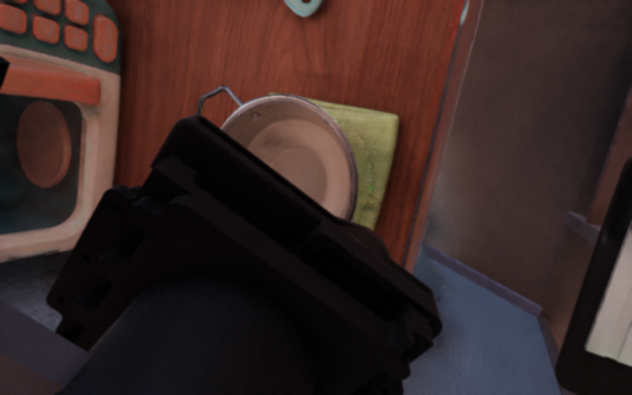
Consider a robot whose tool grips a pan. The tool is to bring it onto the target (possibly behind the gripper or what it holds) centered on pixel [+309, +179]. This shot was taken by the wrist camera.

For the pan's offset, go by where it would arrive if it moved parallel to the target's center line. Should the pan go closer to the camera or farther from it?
Farther
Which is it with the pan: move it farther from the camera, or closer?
Move it farther from the camera, 6.8 mm.
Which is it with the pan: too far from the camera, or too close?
Too close to the camera, 6.8 mm.
